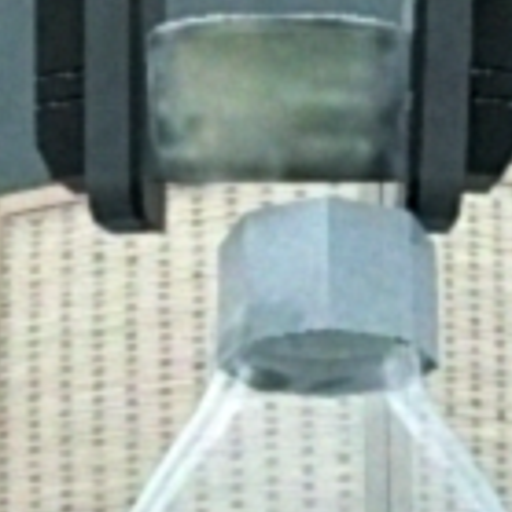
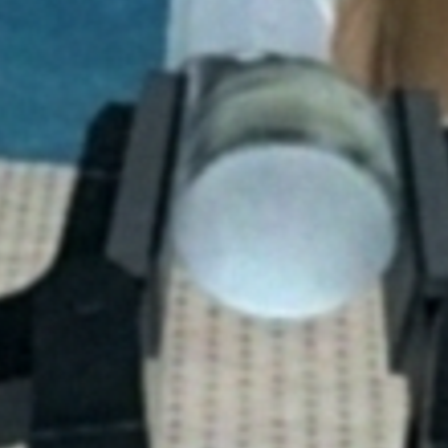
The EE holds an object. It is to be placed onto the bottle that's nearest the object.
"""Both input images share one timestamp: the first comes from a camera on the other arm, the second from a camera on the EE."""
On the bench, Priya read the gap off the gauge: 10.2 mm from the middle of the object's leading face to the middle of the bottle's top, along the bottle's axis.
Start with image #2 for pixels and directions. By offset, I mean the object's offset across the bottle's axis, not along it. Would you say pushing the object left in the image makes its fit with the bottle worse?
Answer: No

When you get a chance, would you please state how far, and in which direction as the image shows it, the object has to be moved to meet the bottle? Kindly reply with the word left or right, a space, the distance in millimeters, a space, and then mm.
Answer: left 6 mm

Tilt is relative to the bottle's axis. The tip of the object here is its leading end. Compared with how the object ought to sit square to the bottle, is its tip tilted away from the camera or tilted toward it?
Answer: Away from the camera
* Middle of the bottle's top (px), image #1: (327, 242)
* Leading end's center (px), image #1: (278, 176)
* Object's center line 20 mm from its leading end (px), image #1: (278, 33)
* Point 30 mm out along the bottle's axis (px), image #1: (323, 62)
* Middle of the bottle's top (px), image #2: (247, 90)
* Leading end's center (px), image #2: (283, 149)
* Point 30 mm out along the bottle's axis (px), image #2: (241, 273)
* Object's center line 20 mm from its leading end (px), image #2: (285, 225)
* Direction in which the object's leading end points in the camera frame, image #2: [0.03, -0.42, 0.91]
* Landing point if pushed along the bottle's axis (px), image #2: (284, 91)
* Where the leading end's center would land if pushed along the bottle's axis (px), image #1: (279, 241)
